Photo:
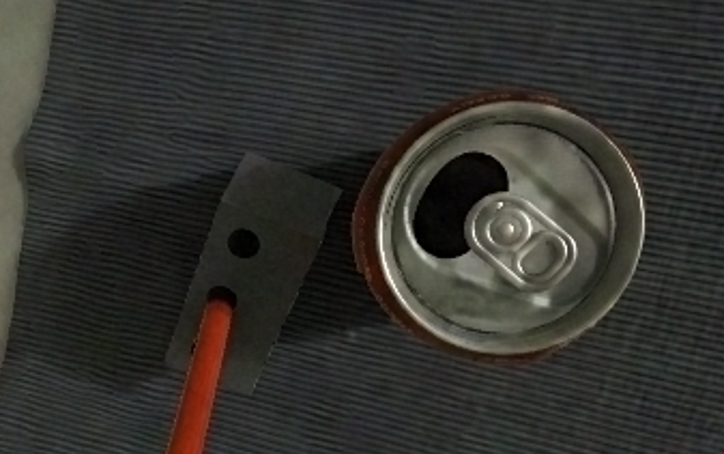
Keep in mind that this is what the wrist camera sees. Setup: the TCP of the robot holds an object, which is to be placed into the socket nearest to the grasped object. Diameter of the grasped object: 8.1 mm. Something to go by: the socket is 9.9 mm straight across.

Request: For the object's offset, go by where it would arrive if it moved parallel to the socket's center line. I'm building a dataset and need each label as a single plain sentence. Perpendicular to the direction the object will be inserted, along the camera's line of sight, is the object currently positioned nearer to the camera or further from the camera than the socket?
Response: It is positioned nearer to the camera.
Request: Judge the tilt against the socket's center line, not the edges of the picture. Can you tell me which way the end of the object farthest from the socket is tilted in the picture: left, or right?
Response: Right
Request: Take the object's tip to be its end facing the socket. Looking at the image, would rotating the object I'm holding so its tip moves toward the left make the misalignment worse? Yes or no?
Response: Yes
